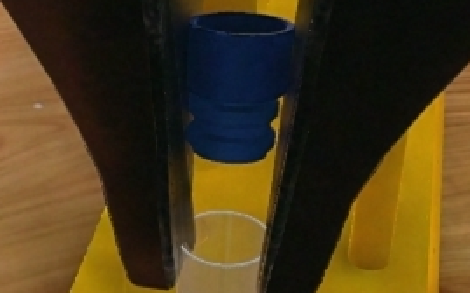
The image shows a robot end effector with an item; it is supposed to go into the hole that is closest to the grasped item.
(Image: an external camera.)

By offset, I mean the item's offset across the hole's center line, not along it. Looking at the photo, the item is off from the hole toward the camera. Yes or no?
No

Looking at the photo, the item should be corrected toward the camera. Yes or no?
Yes

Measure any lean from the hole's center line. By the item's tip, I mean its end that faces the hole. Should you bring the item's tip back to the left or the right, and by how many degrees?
The right, 2°

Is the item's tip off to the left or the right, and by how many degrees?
The left, 2°

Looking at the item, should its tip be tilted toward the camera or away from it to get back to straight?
away
